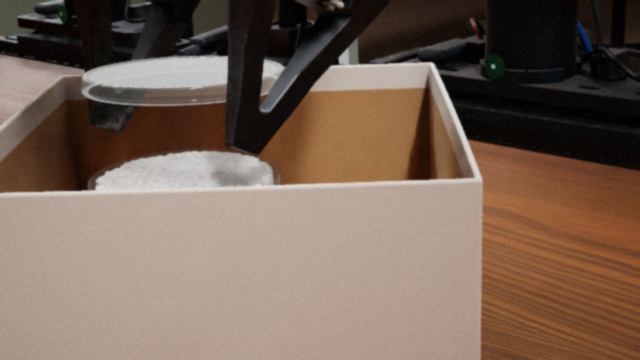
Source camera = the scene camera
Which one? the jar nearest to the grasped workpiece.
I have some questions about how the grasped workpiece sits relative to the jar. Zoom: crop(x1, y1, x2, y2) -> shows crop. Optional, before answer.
crop(0, 0, 350, 350)
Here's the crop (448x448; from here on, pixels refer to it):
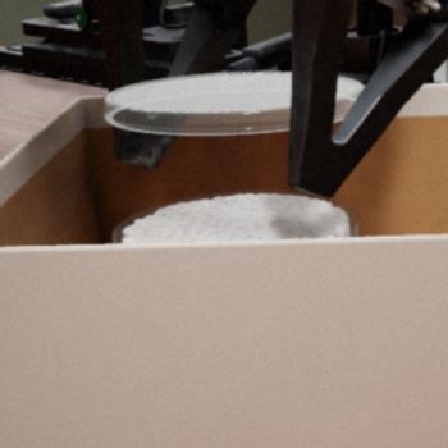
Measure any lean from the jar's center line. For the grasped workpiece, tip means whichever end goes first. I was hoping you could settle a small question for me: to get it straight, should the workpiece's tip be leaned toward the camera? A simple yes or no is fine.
No
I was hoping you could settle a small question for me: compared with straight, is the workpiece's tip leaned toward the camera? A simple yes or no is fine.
Yes
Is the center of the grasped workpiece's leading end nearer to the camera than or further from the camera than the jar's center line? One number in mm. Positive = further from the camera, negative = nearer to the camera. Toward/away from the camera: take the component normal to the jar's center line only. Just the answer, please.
10.5
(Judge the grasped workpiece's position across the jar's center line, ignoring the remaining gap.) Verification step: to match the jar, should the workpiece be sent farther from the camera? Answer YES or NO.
NO
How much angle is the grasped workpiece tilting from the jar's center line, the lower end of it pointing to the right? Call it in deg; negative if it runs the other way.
-1.3
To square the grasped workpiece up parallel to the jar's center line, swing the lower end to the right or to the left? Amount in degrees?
Right, 1.3°
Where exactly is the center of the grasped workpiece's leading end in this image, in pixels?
(237, 110)
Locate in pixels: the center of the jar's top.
(235, 224)
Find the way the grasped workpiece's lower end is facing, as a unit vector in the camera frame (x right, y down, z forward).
[0.02, 0.97, 0.26]
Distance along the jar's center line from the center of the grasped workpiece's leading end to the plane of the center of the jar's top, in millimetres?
33.6 mm
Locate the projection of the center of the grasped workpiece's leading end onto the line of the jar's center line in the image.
(227, 118)
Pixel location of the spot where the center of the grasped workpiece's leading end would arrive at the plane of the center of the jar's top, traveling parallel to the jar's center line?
(245, 214)
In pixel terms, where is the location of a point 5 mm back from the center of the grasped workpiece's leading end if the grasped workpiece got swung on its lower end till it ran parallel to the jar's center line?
(235, 94)
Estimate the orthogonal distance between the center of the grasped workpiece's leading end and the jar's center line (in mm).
11.0 mm
